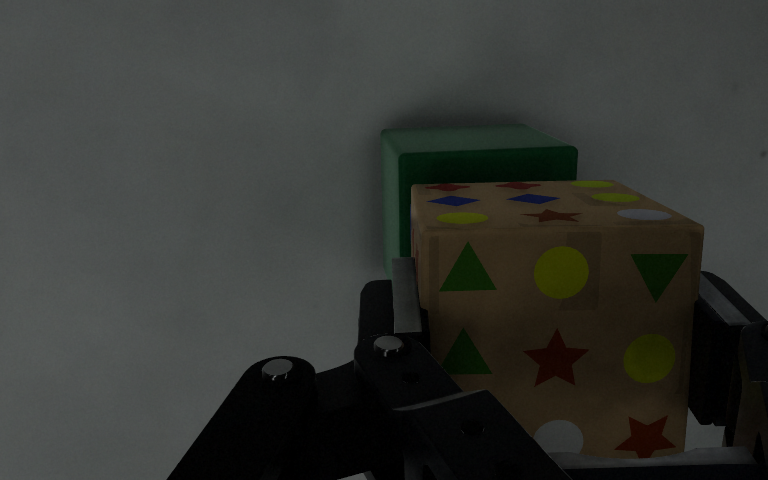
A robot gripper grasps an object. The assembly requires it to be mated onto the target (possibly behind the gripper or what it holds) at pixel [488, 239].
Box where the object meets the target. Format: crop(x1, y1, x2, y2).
crop(280, 60, 670, 450)
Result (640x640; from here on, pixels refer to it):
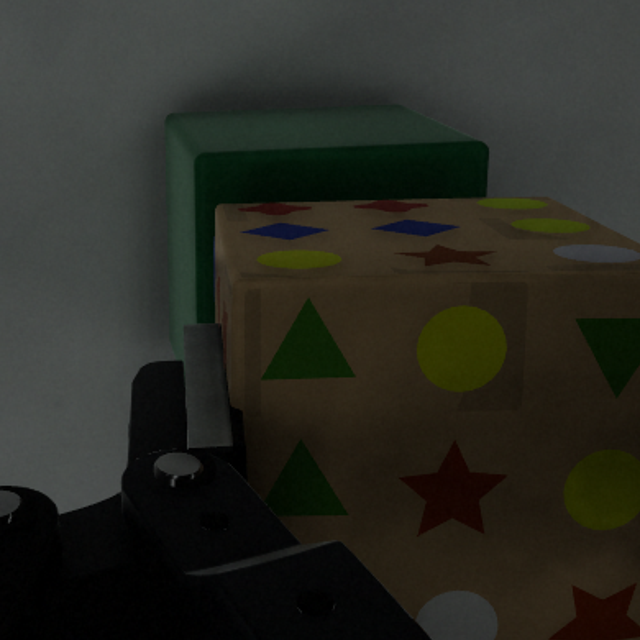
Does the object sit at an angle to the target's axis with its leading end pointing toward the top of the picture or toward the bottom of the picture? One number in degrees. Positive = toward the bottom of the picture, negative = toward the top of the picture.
3
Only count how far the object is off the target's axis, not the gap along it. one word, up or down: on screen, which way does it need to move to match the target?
up
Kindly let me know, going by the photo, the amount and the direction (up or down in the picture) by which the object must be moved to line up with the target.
Up, 8 mm
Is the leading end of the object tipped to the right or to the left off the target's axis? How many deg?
6° right
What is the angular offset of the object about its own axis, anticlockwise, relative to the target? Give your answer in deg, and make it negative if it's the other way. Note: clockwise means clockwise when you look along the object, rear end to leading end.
-1
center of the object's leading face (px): [376, 359]
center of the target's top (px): [342, 294]
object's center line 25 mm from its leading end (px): [407, 411]
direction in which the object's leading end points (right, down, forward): [0.00, -0.24, 0.97]
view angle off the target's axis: 23°
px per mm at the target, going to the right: 5.7
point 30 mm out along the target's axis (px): [395, 354]
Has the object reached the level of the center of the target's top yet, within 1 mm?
no
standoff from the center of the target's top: 9 mm
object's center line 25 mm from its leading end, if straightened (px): [425, 419]
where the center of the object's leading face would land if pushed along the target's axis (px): [361, 340]
